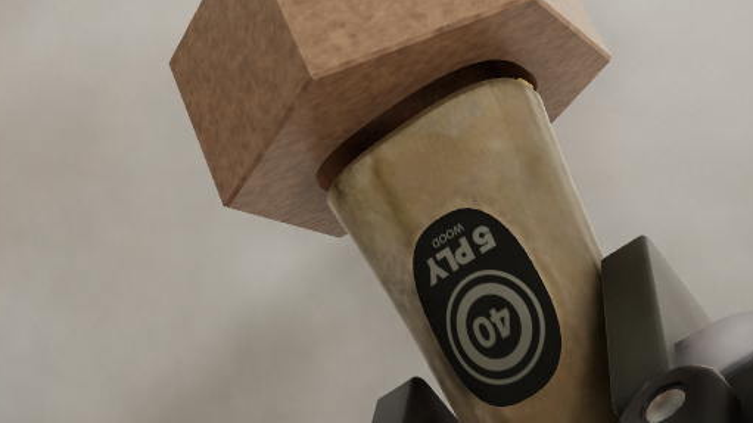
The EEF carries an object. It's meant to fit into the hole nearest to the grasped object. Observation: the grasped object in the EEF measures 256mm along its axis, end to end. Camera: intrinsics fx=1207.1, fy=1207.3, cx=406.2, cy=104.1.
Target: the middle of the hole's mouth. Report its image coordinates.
(425, 132)
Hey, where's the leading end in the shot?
(429, 141)
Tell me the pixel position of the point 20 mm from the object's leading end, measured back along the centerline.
(487, 260)
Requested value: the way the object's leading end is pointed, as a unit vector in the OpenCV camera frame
[-0.40, -0.82, 0.41]
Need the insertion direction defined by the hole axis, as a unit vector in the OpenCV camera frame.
[-0.39, -0.81, 0.44]
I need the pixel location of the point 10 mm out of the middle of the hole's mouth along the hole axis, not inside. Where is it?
(452, 188)
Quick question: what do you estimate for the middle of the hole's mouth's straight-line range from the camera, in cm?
18.0 cm
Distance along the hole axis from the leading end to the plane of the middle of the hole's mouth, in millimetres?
3.0 mm
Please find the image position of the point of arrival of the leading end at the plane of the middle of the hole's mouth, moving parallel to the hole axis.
(421, 124)
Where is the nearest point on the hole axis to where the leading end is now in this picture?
(433, 148)
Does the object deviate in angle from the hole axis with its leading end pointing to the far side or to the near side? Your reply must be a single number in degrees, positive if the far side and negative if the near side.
-2
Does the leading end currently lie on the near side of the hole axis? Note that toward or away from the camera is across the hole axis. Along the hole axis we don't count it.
Yes
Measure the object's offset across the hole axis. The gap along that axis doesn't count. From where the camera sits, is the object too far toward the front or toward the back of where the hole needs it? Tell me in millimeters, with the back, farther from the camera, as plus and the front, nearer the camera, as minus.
-3.1 mm
